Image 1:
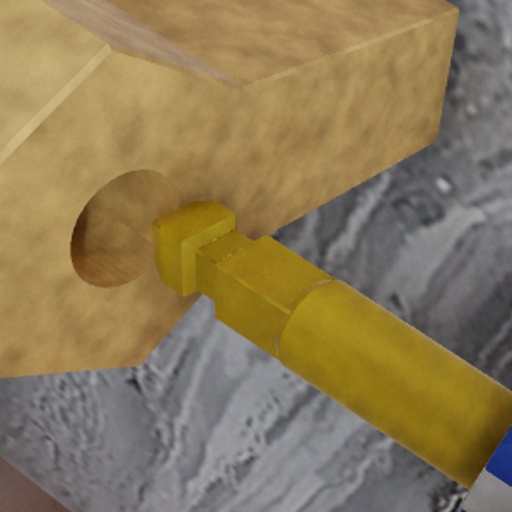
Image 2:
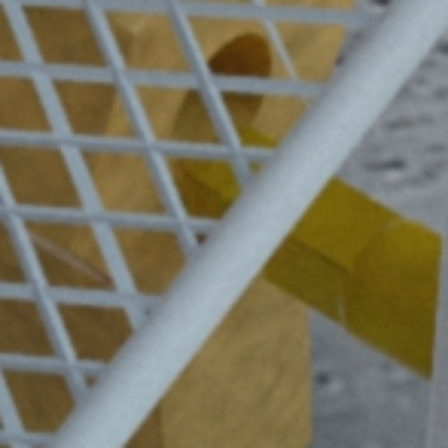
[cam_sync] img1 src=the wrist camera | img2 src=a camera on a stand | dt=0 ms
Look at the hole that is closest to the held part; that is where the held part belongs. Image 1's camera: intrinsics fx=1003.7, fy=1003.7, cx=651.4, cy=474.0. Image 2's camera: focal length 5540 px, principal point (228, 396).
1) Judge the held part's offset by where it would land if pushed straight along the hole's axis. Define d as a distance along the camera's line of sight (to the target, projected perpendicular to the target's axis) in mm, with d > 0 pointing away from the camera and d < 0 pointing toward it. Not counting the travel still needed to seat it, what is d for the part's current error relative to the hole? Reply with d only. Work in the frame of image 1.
6.2
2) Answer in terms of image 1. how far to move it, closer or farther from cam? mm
closer, 6.2 mm
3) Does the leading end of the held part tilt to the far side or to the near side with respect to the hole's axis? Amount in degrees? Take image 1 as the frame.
1 degree to the near side
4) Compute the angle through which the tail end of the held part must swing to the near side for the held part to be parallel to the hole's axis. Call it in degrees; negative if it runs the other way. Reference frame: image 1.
1
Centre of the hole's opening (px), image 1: (127, 229)
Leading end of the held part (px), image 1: (172, 231)
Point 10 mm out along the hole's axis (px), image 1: (197, 276)
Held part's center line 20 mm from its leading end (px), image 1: (307, 319)
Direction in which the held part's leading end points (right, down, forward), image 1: [-0.83, -0.54, 0.11]
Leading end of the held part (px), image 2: (203, 171)
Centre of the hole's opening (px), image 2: (220, 106)
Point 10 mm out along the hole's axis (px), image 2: (306, 154)
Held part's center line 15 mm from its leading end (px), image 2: (331, 246)
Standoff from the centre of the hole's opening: 0.01 cm
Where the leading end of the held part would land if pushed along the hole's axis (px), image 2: (202, 170)
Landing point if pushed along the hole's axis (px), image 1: (172, 230)
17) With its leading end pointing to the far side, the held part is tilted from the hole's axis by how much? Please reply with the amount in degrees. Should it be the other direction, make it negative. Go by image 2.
0
